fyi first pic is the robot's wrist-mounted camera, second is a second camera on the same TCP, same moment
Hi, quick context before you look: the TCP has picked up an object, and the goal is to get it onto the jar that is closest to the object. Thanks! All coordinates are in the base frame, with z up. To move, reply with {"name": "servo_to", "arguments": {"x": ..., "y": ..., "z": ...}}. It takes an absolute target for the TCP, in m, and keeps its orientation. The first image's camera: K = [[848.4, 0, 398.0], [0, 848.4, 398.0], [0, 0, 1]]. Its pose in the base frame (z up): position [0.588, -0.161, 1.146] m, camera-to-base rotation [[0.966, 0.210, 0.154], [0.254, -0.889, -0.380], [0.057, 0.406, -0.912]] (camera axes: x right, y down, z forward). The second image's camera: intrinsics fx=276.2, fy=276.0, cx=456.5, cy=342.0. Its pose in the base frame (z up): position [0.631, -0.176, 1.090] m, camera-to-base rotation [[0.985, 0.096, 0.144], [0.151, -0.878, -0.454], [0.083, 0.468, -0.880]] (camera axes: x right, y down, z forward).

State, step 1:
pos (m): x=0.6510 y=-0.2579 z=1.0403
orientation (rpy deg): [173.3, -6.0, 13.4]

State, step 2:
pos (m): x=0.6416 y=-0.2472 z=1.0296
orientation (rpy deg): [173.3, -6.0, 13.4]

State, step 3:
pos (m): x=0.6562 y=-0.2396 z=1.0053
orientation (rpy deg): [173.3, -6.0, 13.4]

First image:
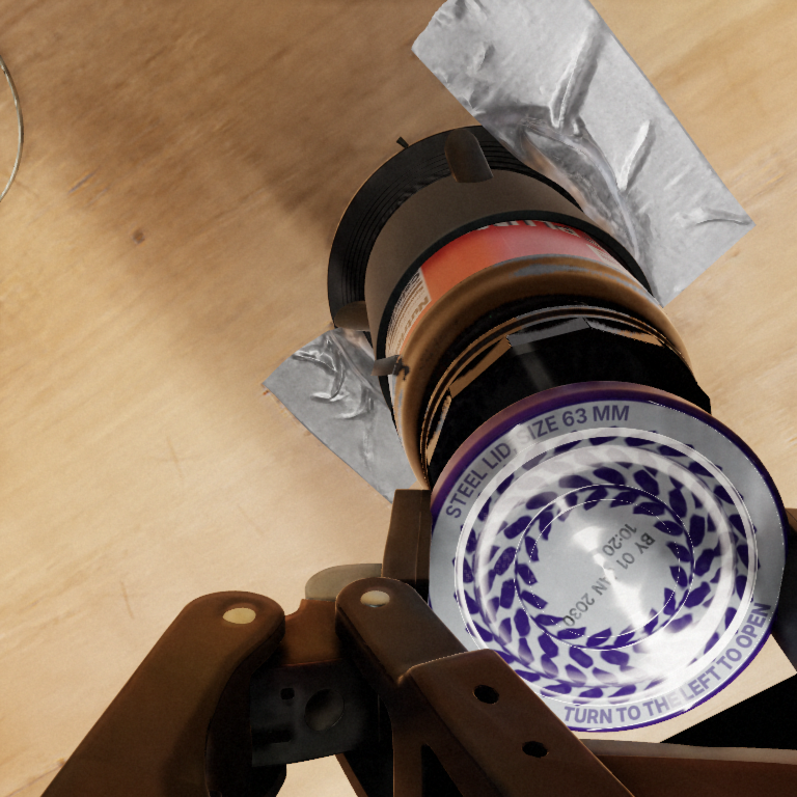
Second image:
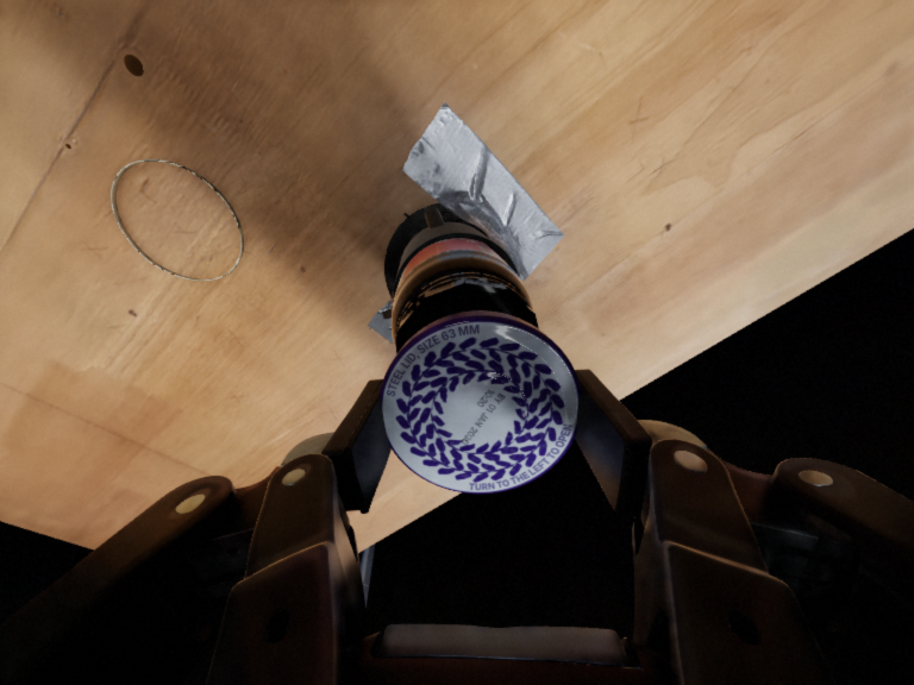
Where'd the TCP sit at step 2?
x=0.6416 y=-0.2472 z=1.0296

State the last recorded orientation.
[173.3, -6.0, 13.4]

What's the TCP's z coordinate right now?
1.0053

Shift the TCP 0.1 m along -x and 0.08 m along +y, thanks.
{"name": "servo_to", "arguments": {"x": 0.5562, "y": -0.1596, "z": 1.0053}}

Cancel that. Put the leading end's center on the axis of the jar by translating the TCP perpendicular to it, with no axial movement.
{"name": "servo_to", "arguments": {"x": 0.6543, "y": -0.2320, "z": 1.0053}}
